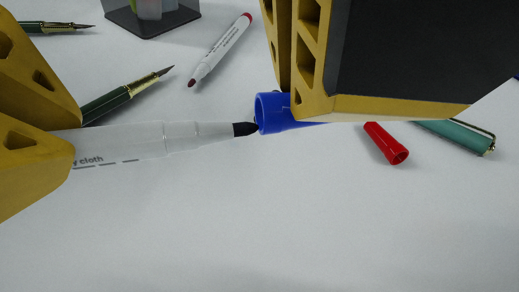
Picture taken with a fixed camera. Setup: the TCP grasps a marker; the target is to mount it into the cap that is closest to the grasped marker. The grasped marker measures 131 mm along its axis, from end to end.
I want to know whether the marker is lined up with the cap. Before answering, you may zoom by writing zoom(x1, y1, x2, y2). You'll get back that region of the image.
zoom(170, 70, 280, 180)
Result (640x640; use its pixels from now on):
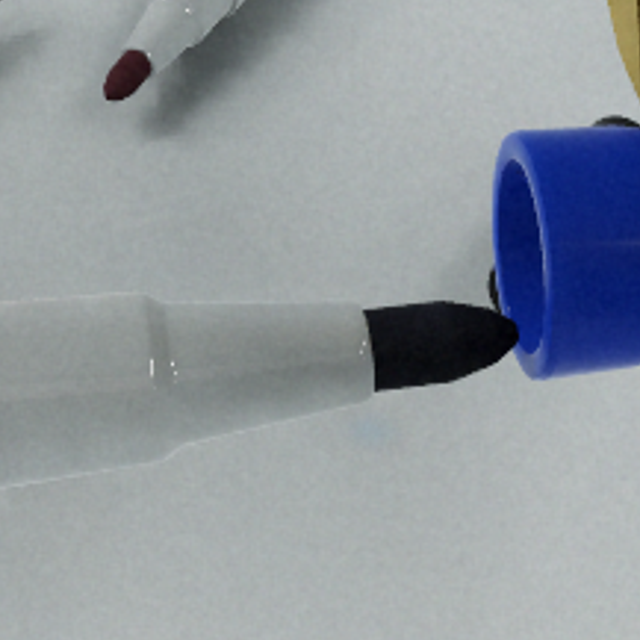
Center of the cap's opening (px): [518, 257]
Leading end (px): [517, 332]
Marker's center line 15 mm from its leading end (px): [247, 365]
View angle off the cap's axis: 77 degrees
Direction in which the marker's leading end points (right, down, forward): [0.97, -0.13, 0.20]
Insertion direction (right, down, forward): [0.97, -0.12, 0.21]
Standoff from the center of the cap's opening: 0.5 mm
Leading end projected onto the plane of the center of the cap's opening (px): [525, 331]
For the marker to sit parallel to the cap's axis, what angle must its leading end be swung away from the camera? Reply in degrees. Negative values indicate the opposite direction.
1
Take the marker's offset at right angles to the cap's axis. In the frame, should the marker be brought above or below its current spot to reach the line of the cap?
Above
